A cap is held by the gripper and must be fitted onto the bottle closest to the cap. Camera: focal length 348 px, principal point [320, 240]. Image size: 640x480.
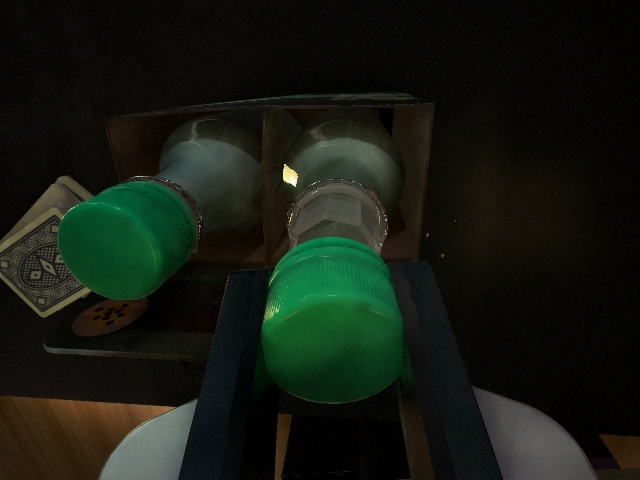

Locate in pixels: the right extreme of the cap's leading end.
[390, 292]

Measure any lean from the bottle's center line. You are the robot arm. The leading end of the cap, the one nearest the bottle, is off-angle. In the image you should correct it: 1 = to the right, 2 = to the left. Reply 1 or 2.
1

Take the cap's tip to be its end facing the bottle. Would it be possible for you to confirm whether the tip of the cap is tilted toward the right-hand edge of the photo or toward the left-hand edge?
It is tilted toward the left-hand edge.

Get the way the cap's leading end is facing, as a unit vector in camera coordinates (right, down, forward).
[-0.01, -0.49, 0.87]

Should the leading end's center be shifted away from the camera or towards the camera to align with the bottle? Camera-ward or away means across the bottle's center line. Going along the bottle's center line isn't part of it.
Towards

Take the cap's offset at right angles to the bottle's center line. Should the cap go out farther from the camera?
No

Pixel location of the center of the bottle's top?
[333, 257]

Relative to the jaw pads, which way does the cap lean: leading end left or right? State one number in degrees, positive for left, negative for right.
0.6

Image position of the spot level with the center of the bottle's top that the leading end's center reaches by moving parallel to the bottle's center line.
[332, 273]

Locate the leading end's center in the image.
[330, 289]

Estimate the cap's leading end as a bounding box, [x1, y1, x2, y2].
[270, 236, 391, 333]

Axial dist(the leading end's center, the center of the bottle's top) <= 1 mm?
No

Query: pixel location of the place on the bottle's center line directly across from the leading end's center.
[331, 271]

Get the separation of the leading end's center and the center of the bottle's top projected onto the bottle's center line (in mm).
6

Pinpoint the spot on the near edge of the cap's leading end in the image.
[337, 236]

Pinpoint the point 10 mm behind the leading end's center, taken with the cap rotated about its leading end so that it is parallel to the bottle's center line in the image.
[327, 318]
